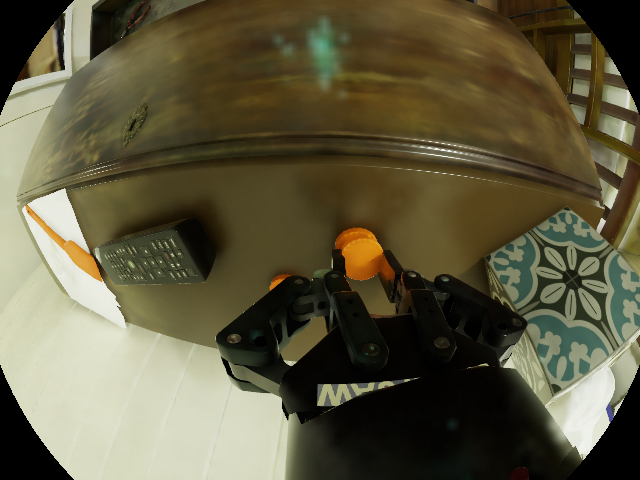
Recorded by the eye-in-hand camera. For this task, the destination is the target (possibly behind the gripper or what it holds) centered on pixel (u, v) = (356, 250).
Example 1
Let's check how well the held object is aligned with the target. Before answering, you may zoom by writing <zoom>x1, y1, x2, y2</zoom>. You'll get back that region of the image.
<zoom>310, 210, 410, 310</zoom>
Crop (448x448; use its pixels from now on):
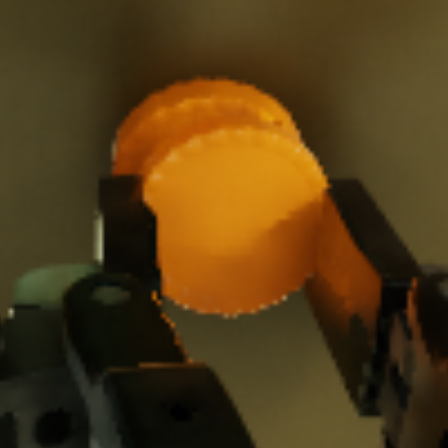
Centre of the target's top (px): (208, 182)
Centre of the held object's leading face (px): (228, 209)
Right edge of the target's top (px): (306, 174)
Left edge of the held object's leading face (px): (129, 221)
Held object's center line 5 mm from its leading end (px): (232, 221)
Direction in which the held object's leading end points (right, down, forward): [0.02, -0.33, 0.94]
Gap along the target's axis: 5.2 mm
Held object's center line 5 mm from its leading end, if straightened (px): (229, 228)
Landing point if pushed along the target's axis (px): (226, 189)

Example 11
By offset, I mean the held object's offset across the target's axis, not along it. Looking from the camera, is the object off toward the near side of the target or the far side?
Far side

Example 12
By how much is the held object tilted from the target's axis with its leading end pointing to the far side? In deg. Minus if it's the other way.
+14.3

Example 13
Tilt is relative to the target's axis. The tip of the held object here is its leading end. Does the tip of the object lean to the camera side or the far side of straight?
It leans to the far side, by 14.3°.

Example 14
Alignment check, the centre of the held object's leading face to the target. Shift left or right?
Left

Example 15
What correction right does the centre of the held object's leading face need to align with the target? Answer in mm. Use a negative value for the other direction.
-2.8

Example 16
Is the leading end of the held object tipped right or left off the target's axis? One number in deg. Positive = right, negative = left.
-6.1

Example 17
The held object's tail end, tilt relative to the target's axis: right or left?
Right
